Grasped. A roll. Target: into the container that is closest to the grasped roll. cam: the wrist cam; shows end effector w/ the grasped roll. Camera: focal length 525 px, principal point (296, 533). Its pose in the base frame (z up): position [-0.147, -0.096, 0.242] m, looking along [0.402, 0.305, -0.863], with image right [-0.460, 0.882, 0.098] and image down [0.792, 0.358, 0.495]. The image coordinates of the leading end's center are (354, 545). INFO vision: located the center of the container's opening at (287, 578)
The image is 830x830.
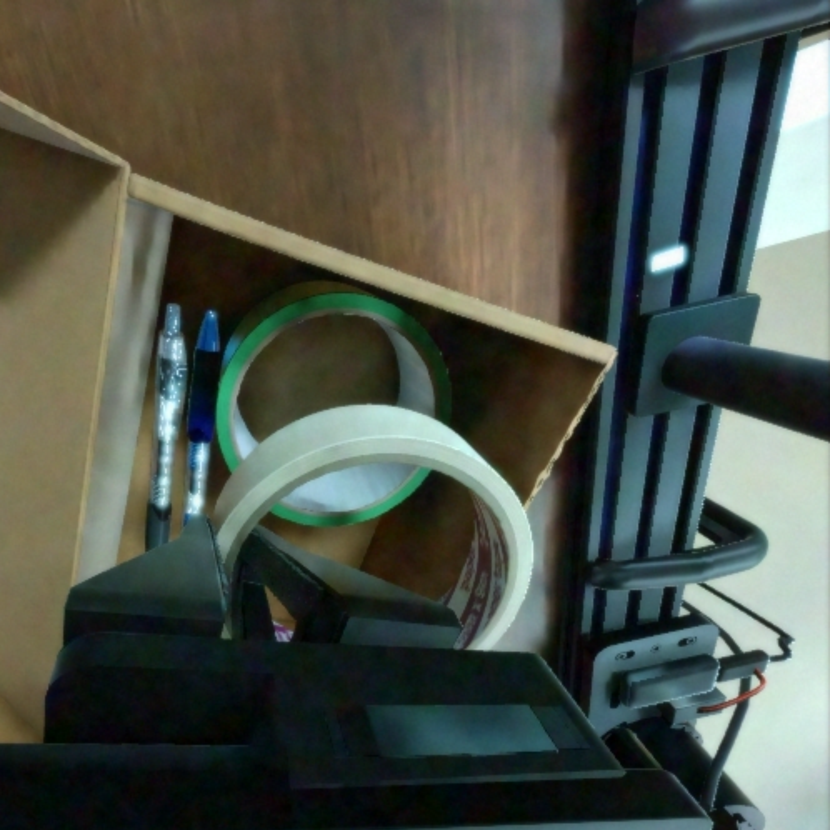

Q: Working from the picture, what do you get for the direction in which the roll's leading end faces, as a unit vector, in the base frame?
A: [-0.02, 0.00, -1.00]

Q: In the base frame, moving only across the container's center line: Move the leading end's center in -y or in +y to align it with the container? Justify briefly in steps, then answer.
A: Move right ≈ -23.3 mm, along [-0.65, 0.76, 0.00]
Move away from the camera ≈ 9.1 mm, along [0.76, 0.65, 0.00]
y: -23.3 × 0.76 + 9.1 × 0.65 = -11.8 mm
=> -y

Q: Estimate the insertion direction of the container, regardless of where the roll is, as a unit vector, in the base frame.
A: [0.00, 0.00, -1.00]

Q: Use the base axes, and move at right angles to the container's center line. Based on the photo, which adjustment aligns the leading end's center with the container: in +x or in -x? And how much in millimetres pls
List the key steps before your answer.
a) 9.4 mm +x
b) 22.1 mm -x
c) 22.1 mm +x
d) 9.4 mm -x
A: Move right ≈ -23.3 mm, along [-0.65, 0.76, 0.00]
Move away from the camera ≈ 9.1 mm, along [0.76, 0.65, 0.00]
x: -23.3 × -0.65 + 9.1 × 0.76 = 22.1 mm
=> c

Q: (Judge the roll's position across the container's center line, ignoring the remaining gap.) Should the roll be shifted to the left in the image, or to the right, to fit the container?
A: It should be shifted to the left.

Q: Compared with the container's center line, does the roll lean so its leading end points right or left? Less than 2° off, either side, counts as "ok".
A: ok

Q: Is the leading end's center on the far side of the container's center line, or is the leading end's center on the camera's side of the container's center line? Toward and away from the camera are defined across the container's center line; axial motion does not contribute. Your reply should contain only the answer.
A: camera's side

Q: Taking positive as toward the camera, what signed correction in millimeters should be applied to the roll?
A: -9.1 mm

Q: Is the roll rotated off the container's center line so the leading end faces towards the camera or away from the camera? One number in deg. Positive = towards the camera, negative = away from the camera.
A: 1

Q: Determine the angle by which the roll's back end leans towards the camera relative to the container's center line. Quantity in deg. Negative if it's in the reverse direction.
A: -1
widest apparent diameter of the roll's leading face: 291 px
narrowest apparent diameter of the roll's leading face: 242 px
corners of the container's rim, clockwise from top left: (126, 195), (602, 361), (370, 774), (55, 738)
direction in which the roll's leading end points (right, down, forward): [-0.09, -0.51, 0.86]
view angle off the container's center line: 35°
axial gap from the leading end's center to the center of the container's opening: 4.7 mm
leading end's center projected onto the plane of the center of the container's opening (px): (351, 538)
